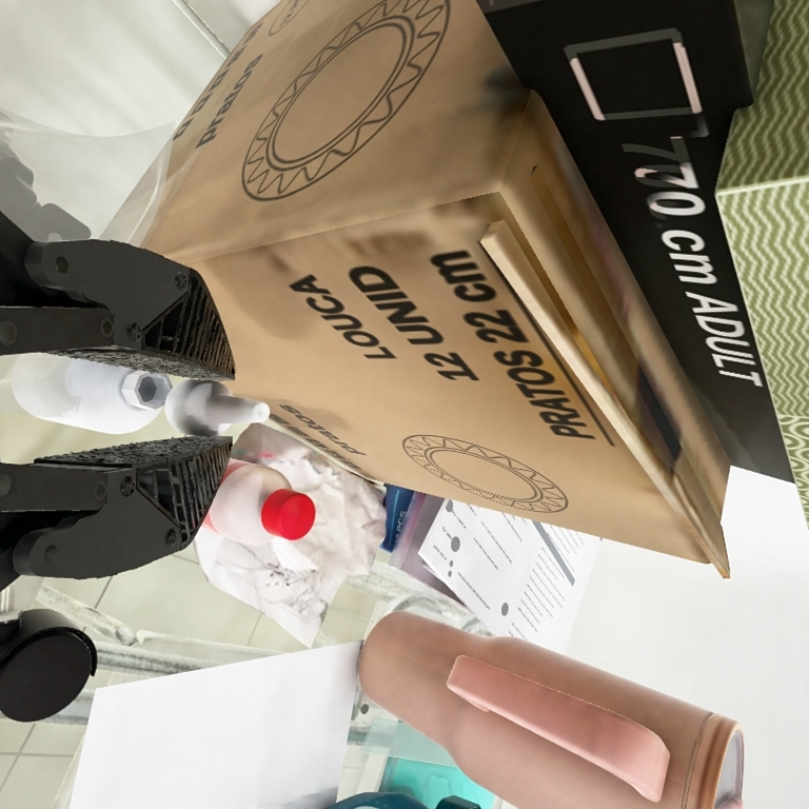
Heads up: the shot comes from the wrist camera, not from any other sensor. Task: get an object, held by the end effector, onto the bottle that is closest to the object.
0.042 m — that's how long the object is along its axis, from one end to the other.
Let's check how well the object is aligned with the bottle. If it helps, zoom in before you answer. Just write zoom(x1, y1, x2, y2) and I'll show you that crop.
zoom(110, 300, 330, 520)
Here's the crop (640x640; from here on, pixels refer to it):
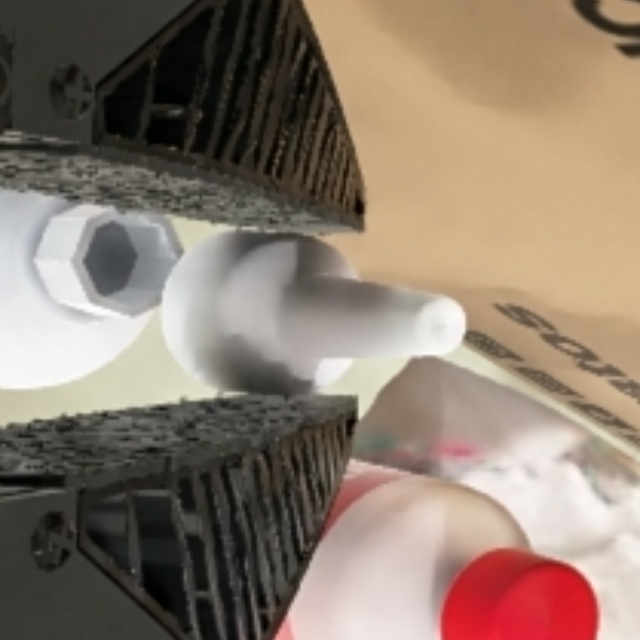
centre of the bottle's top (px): [130, 260]
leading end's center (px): [236, 310]
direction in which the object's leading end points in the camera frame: [-0.76, -0.03, 0.65]
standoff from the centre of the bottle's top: 2.2 cm
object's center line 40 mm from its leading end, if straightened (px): [424, 331]
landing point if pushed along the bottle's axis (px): [153, 301]

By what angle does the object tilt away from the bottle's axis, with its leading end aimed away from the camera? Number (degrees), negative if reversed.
-1

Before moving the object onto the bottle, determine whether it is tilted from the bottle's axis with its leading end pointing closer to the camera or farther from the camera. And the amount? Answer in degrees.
closer, 1°

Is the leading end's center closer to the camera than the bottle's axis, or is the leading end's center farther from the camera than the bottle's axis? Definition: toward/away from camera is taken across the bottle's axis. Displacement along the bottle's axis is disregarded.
farther

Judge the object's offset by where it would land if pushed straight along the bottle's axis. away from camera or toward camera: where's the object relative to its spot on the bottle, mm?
away from camera, 3 mm

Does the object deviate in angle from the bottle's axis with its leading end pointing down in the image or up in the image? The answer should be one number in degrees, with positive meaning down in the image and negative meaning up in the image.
1
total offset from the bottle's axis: 0.6 cm
